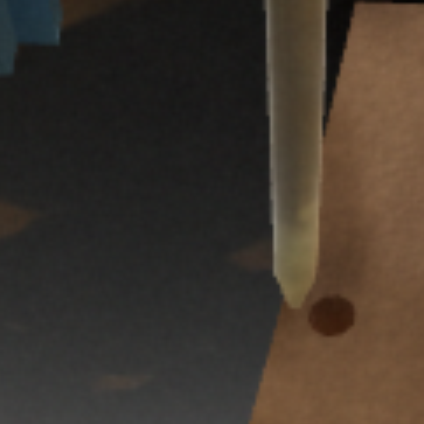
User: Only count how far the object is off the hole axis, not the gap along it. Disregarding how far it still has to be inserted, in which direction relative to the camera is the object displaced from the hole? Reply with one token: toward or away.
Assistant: away

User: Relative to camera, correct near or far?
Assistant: Near

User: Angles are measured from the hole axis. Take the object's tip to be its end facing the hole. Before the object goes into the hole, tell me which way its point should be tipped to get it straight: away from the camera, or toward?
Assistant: Toward

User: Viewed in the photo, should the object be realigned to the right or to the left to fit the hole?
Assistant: Right

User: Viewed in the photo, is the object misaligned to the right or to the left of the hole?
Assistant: Left

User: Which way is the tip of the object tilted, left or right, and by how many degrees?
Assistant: Left, 7 degrees

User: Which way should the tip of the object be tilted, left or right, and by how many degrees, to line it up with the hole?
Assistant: Right, 7 degrees

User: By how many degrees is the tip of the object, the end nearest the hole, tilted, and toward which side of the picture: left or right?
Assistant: 7° to the left
